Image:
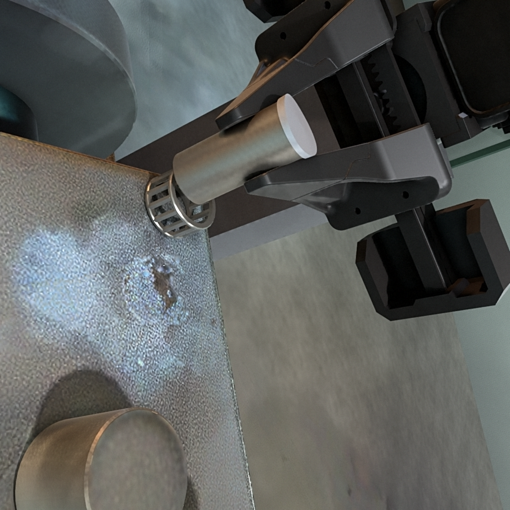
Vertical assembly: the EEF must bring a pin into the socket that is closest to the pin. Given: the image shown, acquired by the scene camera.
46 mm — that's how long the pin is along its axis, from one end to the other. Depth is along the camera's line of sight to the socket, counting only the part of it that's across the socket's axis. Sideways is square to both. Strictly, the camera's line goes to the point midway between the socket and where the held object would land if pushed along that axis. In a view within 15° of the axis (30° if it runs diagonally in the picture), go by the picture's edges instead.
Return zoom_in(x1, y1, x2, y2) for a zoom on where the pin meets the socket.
zoom_in(130, 50, 380, 300)
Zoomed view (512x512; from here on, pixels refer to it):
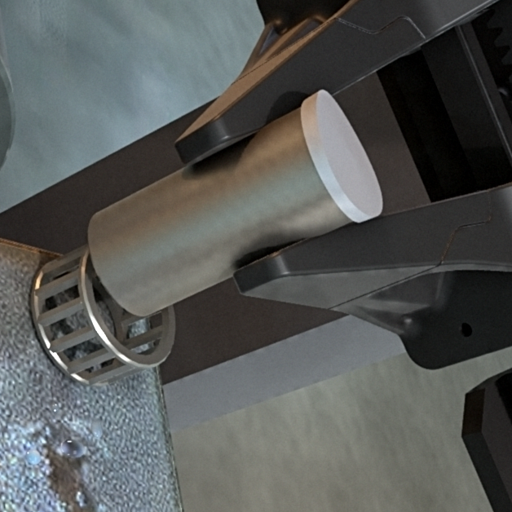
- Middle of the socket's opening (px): (131, 300)
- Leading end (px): (121, 265)
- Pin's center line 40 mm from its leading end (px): (318, 168)
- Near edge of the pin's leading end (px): (95, 275)
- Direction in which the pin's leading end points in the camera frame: [-0.84, 0.33, 0.42]
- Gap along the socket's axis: 2.0 mm
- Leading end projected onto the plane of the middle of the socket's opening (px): (112, 268)

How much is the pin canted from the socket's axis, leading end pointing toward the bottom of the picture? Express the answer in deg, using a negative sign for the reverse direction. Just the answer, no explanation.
1

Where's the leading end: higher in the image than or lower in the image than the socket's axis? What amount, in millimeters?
Higher, 6.5 mm

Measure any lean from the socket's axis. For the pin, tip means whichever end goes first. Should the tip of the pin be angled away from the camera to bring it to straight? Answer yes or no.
yes

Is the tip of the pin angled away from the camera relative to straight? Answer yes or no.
no

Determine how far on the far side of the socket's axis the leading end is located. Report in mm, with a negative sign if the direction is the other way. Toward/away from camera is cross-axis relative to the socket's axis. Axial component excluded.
-1.1
